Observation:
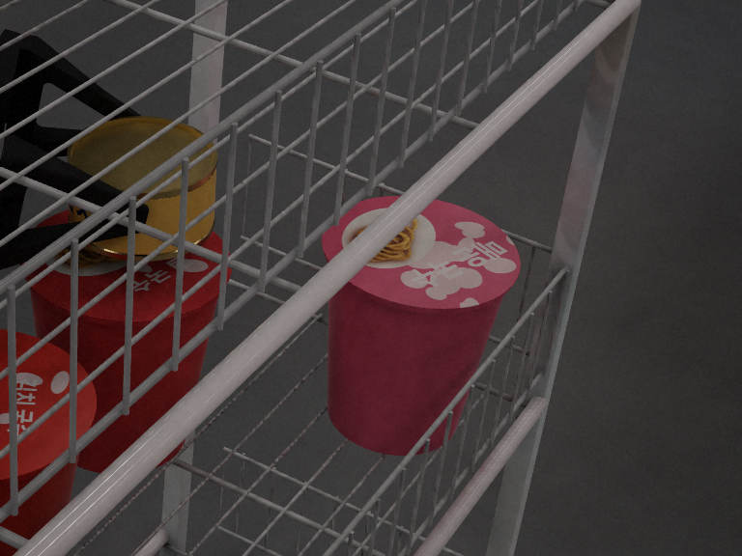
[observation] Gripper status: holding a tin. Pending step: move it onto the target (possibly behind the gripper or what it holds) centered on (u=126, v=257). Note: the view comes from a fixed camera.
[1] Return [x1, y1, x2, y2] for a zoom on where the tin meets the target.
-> [0, 40, 380, 420]
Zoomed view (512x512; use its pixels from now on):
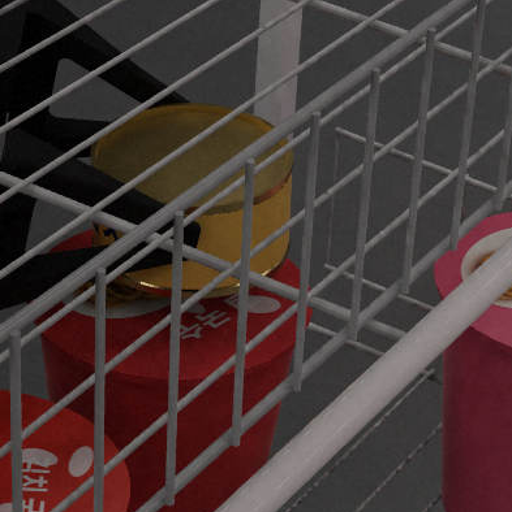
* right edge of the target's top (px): (314, 300)
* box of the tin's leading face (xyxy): [92, 190, 289, 298]
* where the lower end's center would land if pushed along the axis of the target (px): (188, 294)
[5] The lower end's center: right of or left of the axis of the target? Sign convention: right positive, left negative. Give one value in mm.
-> 6.9
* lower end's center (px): (191, 242)
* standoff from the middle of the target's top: 24.1 mm
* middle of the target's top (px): (171, 293)
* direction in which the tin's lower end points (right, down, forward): [-0.09, 0.81, 0.57]
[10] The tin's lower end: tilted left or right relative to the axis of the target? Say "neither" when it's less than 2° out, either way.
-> neither
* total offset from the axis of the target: 6.9 mm
